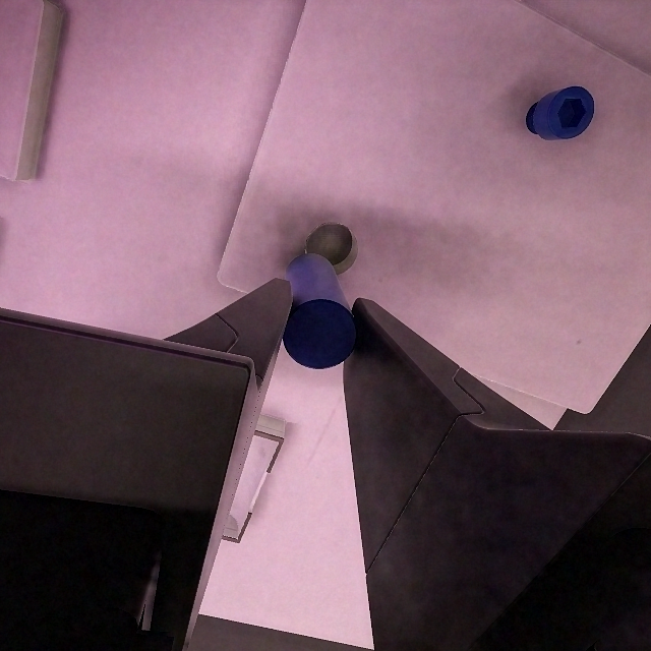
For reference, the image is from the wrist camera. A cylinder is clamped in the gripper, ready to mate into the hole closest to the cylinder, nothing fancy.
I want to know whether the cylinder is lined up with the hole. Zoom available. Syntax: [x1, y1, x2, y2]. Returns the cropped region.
[200, 170, 400, 370]
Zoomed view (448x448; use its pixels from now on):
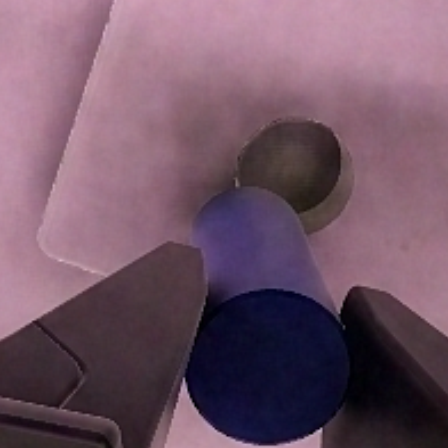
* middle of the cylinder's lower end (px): [247, 241]
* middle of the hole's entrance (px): [294, 178]
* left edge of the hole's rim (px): [235, 178]
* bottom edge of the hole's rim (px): [294, 235]
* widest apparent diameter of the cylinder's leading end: 113 px
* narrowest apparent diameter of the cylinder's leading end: 109 px
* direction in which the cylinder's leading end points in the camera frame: [-0.07, -0.35, 0.94]
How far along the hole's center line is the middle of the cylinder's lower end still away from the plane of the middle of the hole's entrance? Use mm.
Hard to tell from nearly end-on: roughly 0 to 13 mm. A look from the side would help.
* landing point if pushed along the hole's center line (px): [246, 237]
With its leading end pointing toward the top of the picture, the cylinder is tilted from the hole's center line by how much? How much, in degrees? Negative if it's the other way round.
0
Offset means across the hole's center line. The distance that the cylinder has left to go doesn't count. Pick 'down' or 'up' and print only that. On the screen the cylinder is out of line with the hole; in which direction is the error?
down
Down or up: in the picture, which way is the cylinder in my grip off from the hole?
down
